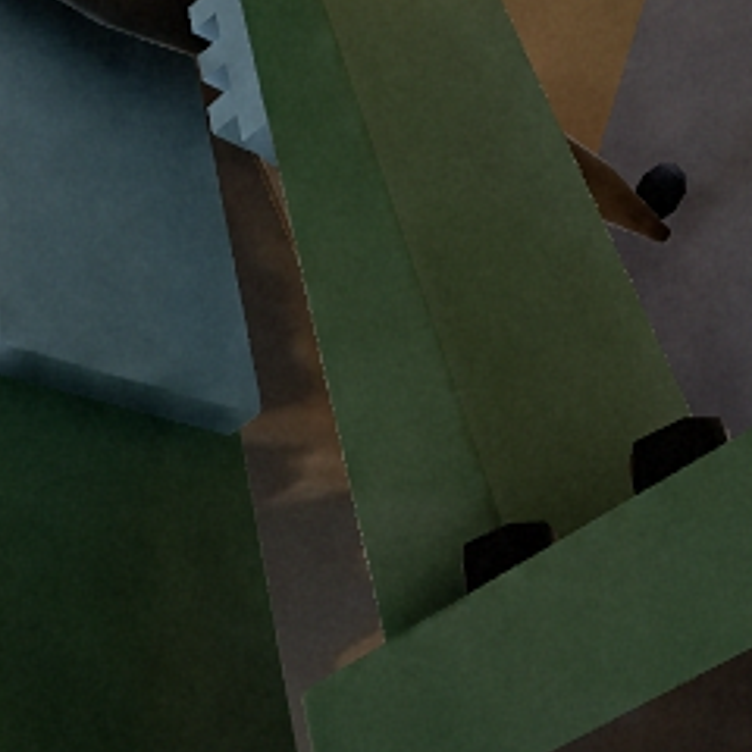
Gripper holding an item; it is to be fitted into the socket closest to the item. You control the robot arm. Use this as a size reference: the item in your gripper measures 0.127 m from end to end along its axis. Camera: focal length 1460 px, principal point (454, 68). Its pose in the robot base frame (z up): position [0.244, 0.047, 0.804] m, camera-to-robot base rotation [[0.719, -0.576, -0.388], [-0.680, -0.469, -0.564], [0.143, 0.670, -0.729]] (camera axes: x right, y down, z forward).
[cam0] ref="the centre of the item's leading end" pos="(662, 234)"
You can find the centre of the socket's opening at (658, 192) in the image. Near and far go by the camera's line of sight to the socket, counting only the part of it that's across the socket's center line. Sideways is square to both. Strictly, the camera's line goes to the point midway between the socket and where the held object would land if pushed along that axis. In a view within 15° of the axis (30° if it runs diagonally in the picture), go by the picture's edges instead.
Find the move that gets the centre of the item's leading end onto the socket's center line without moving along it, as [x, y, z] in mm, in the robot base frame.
[0.5, 0.0, -6.4]

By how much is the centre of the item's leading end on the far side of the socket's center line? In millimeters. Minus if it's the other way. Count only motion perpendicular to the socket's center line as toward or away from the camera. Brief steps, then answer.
Leading end at (662, 234), socket at (658, 192)
Gap along the axis ≈ 1.2 mm
Pushed straight in, it lands at (669, 239)
Its miss has a component of 35.1 px to the near side
Scale that way ≈ 6.56 px/mm
Offset = 35.1 / 6.56 = 5.4 mm
Answer: -5.4

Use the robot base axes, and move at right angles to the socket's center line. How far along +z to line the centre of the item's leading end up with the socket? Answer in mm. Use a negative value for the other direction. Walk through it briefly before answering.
Move toward the bottom of the picture ≈ -3.5 mm, along [-0.88, 0.00, 0.47]
Move to the far side ≈ 5.4 mm, along [-0.47, 0.00, -0.88]
z: -3.5 × 0.47 + 5.4 × -0.88 = -6.4 mm
Answer: -6.4

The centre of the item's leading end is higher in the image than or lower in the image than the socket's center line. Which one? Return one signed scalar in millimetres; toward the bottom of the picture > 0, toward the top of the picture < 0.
3.5

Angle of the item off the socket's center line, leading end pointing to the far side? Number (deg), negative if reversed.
1

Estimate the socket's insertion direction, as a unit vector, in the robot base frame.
[0.00, -1.00, 0.00]
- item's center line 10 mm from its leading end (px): (604, 195)
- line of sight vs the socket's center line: 46 degrees
